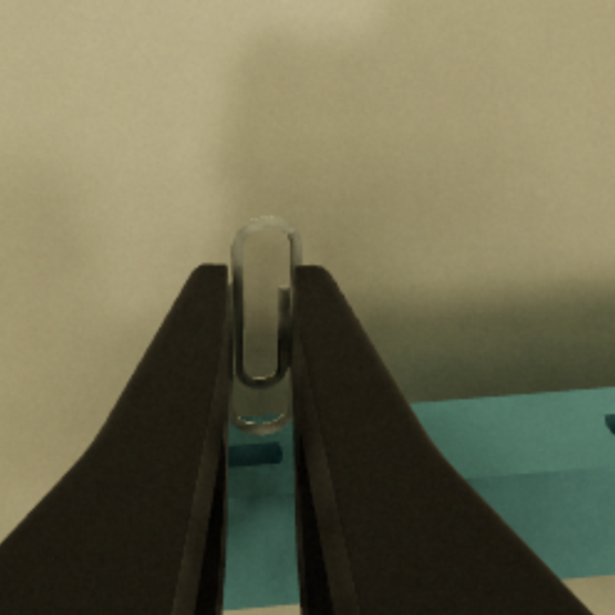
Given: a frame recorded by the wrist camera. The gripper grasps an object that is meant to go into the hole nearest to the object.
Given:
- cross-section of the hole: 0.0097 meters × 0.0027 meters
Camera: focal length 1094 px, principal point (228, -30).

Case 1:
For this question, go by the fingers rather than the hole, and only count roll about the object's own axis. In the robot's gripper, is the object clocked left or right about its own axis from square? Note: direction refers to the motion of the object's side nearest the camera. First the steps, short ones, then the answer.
Across its leading end, its midline runs from (234, 435) to (288, 431)
Square in the fingers, that would run from (234, 433) to (288, 433)
So it's rolled about 5° right
=> right

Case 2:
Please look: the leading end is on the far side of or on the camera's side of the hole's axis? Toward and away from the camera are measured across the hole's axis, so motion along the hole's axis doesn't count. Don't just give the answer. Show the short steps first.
Leading end at (261, 433), hole at (237, 455)
Gap along the axis ≈ 0.8 mm
Pushed straight in, it lands at (261, 438)
Its miss has a component of 17.2 px away from the camera
Scale that way ≈ 7.96 px/mm
Offset = 17.2 / 7.96 = 2.2 mm
=> far side

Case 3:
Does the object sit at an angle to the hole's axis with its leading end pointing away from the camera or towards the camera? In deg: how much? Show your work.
Leading end at (261, 433)
20 mm back along its center line: (261, 291)
If it were straight, that would be at (261, 292)
The difference has a component of 1.5 px away from the camera
At about 7.31 px/mm, that's 1.5 / 7.31 = 0.2 mm
Its back end leans asin(0.2 / 20) = 1° that way, so its leading end points towards the camera
=> 1° towards
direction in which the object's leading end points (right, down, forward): [0.01, 0.89, 0.45]
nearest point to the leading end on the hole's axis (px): (237, 450)
